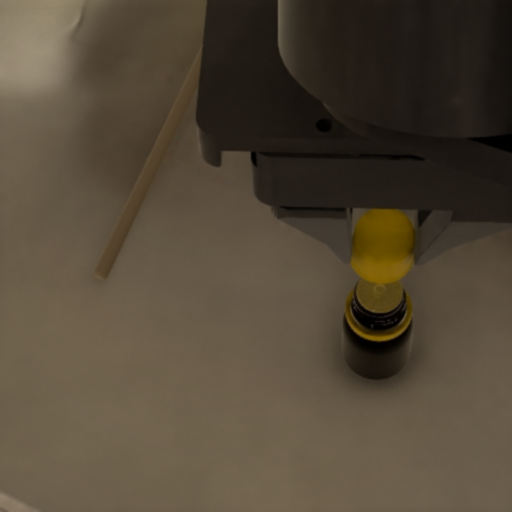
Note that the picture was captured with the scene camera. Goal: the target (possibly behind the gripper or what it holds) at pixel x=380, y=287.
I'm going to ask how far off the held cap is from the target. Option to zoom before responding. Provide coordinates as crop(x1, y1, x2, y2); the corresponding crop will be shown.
crop(310, 170, 460, 320)
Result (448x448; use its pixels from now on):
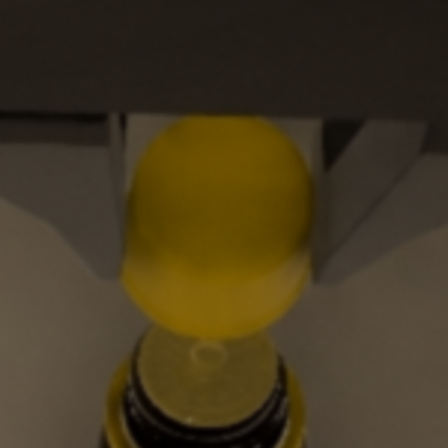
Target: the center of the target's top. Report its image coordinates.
x=209, y=349
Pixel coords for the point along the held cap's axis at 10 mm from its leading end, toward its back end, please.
x=218, y=218
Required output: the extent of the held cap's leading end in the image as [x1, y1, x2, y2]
[114, 150, 312, 340]
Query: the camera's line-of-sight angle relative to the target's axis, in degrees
28
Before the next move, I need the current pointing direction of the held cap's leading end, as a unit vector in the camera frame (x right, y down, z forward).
[0.05, 0.28, 0.96]
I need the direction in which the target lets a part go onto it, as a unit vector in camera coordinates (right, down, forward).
[0.06, 0.49, 0.87]
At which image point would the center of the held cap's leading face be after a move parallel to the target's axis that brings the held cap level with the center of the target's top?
x=210, y=291
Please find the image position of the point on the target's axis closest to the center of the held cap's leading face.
x=212, y=303
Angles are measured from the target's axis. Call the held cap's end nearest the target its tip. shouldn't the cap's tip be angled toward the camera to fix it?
yes
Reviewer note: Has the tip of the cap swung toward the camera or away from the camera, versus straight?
The tip has swung 14° away from the camera.
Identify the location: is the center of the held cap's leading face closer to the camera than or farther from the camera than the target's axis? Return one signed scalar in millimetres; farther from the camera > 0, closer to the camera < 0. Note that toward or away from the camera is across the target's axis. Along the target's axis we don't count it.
7.4
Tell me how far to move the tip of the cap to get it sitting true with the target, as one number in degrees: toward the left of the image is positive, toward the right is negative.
-2°
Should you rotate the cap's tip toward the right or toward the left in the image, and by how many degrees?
Toward the right, 2°
